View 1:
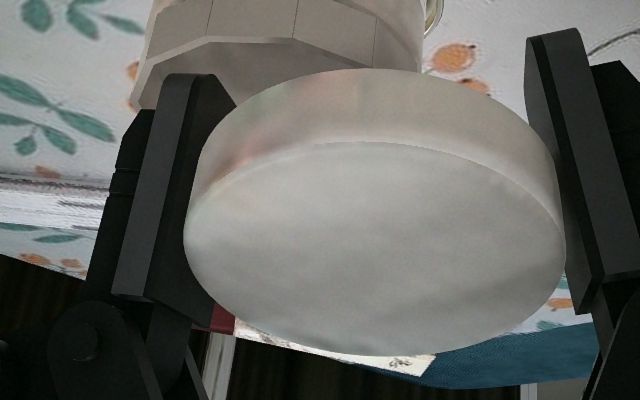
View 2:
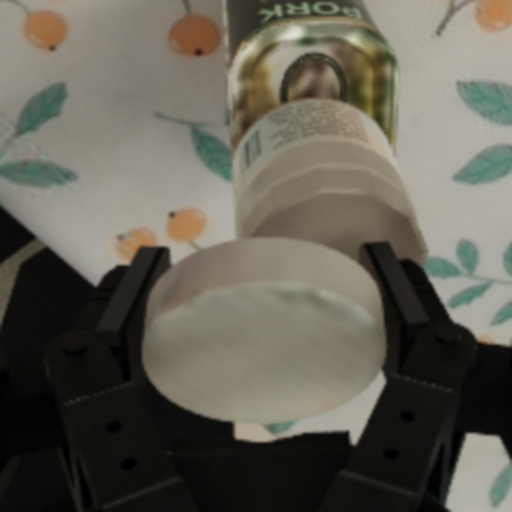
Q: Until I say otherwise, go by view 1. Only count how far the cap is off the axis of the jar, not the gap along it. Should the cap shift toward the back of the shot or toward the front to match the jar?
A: Toward the back
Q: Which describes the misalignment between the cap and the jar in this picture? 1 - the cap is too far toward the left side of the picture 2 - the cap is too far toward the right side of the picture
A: 2
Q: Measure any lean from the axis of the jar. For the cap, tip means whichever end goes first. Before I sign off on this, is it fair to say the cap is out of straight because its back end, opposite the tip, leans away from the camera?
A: No
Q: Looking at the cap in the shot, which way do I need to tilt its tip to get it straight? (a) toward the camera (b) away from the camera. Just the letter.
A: a
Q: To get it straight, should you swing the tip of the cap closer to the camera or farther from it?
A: closer
